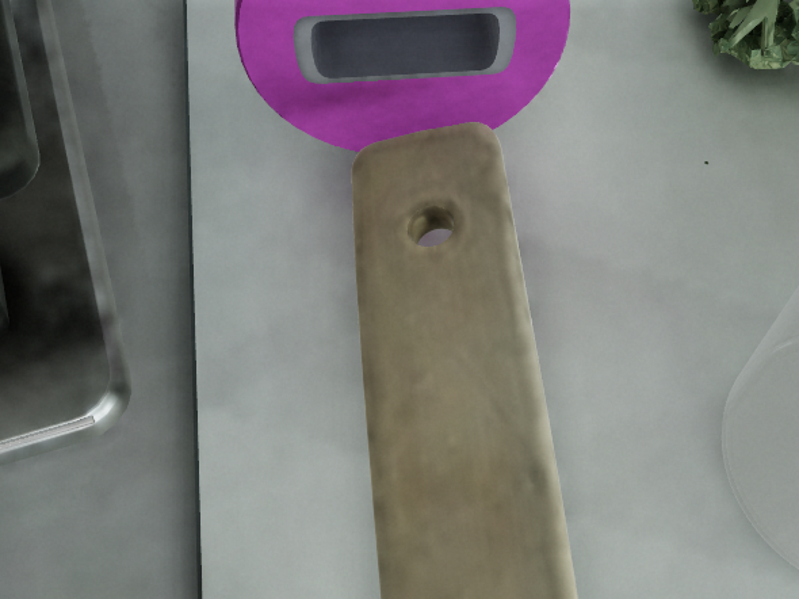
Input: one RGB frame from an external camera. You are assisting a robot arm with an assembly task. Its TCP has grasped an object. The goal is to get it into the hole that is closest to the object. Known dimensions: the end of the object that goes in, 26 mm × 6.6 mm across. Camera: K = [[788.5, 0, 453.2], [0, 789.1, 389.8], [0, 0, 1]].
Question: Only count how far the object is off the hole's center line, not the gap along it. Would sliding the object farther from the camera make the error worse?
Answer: Yes
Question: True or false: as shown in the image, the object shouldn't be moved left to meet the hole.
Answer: False
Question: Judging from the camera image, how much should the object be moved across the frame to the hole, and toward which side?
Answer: 1.1 mm toward the left
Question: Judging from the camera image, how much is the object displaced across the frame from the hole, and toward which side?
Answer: 1.1 mm toward the right
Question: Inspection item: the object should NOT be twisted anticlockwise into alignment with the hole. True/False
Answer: True
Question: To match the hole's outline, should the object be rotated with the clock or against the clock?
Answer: with
